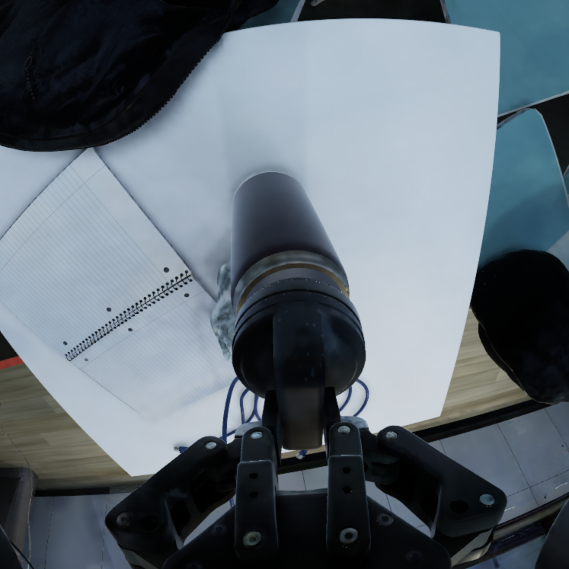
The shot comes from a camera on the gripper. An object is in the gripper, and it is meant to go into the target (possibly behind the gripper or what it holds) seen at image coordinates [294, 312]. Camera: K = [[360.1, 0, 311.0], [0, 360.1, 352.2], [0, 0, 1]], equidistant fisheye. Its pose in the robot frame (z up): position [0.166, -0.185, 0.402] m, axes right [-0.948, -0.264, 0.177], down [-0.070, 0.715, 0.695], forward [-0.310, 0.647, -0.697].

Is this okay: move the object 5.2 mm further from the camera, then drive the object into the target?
No. Tilt the object's tail end 7 degrees to the right, pivoting on its leading end. Then make that move, and slide it straight in.
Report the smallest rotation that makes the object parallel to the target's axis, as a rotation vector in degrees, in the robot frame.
[1, -7, 0]
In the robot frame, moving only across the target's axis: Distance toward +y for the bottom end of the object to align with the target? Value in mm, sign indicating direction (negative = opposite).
4.9
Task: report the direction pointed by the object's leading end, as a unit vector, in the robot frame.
[-0.13, -0.02, -0.99]
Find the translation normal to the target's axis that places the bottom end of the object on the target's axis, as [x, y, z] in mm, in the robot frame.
[-1.7, 4.9, 0.0]
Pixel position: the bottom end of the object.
[297, 324]
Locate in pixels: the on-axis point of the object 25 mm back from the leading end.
[298, 351]
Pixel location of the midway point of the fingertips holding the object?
[300, 403]
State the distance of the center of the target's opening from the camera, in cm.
24.6 cm
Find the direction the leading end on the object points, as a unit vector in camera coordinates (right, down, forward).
[-0.05, -0.70, 0.72]
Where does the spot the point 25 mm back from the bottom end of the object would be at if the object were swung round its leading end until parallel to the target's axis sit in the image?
[304, 351]
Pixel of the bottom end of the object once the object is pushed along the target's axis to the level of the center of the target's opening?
[293, 306]
